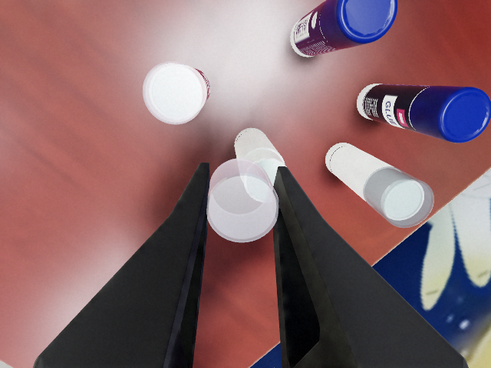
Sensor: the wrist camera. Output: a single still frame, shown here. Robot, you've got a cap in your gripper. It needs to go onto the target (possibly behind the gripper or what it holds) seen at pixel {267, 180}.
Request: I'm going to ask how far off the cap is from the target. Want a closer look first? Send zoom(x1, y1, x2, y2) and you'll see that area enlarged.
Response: zoom(150, 70, 330, 250)
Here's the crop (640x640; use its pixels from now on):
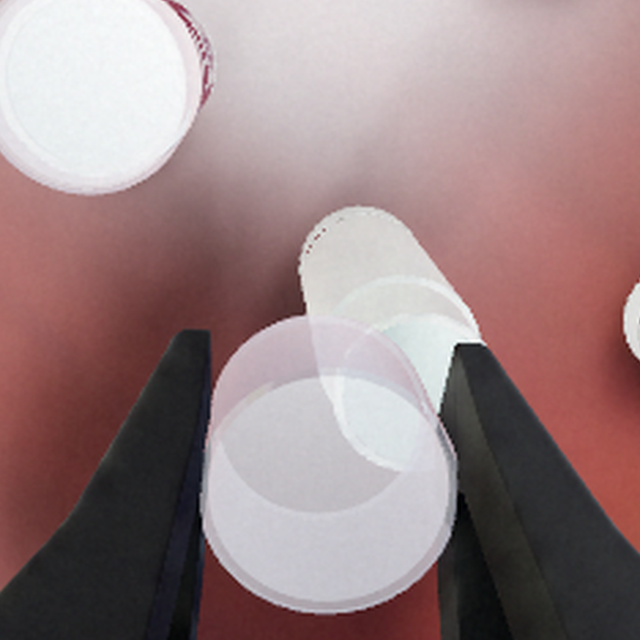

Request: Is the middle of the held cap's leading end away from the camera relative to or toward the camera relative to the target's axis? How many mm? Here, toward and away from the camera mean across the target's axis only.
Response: Toward, 7.3 mm

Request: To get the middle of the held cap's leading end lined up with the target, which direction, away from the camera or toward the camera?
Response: Away

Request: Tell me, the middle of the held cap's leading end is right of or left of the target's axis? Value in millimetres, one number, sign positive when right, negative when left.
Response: -12.4

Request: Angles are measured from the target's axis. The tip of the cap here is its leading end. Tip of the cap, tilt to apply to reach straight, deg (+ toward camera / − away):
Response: 2°

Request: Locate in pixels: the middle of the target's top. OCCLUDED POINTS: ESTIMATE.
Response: (417, 395)

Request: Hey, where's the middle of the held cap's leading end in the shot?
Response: (319, 420)

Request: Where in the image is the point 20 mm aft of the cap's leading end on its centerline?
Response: (327, 479)

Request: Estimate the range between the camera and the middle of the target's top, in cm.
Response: 15.4 cm

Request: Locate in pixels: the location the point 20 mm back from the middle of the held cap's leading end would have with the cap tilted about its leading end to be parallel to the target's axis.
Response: (330, 485)

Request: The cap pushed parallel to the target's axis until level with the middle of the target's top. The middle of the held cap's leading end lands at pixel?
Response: (311, 372)
